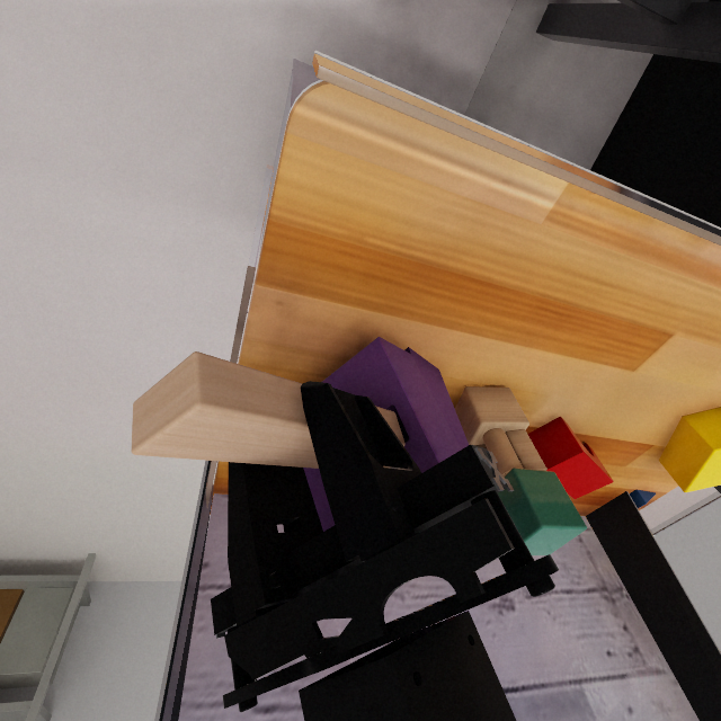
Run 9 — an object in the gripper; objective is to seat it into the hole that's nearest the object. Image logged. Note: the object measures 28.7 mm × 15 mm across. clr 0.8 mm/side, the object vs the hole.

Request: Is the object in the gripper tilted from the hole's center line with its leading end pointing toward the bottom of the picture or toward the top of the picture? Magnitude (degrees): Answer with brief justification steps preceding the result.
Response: Leading end at (373, 441)
50 mm back along its center line: (282, 425)
If it were straight, that would be at (283, 426)
The difference has a component of 0.9 px toward the top of the picture
At about 3.24 px/mm, that's 0.9 / 3.24 = 0.3 mm
Its tail end leans asin(0.3 / 50) = 0° that way
Answer: 0°

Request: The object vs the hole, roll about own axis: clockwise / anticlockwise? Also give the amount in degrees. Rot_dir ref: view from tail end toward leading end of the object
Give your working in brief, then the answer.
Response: Across its leading end, its midline runs from (368, 425) to (377, 459)
Matched to the hole, that would run from (366, 426) to (379, 458)
So it's rolled about 7° clockwise
Answer: Clockwise, 7°

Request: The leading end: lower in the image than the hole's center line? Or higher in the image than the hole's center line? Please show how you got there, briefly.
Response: Leading end at (373, 441), hole at (373, 439)
Gap along the axis ≈ 0.6 mm
Pushed straight in, it lands at (373, 442)
Its miss has a component of 2.2 px toward the bottom of the picture
Scale that way ≈ 2.46 px/mm
Offset = 2.2 / 2.46 = 0.9 mm
Answer: Lower

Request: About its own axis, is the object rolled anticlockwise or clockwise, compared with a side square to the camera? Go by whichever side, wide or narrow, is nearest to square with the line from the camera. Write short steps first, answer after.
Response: Across its leading end, its midline runs from (368, 425) to (377, 459)
Square to the camera, that would run from (376, 423) to (369, 460)
So it's rolled about 30° anticlockwise
Answer: Anticlockwise

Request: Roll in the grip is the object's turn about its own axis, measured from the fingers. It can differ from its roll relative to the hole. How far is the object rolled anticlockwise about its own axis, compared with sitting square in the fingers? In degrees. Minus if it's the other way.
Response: -7
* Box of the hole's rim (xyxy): [341, 403, 410, 475]
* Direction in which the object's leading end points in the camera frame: [0.59, 0.26, 0.76]
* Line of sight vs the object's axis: 35°
